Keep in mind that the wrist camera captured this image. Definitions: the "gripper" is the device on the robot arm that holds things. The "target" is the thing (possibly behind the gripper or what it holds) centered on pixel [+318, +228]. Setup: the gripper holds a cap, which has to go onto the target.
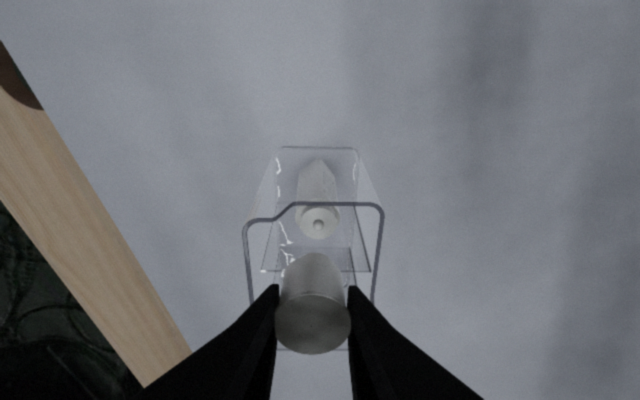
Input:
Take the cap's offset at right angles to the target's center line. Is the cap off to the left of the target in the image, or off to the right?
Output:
It's off to the left.
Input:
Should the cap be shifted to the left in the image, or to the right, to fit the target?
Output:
It should be shifted to the right.
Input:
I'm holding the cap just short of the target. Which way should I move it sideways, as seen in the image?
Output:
Right.
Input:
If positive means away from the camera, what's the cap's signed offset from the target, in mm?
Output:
+3.2 mm
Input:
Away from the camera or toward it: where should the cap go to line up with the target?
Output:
Toward it
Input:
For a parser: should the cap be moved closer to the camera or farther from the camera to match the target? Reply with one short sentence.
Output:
It should be moved closer to the camera.
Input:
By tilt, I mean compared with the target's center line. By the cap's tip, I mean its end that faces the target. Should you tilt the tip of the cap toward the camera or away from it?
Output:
toward
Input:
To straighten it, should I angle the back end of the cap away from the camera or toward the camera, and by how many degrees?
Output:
Away from the camera, 4 degrees
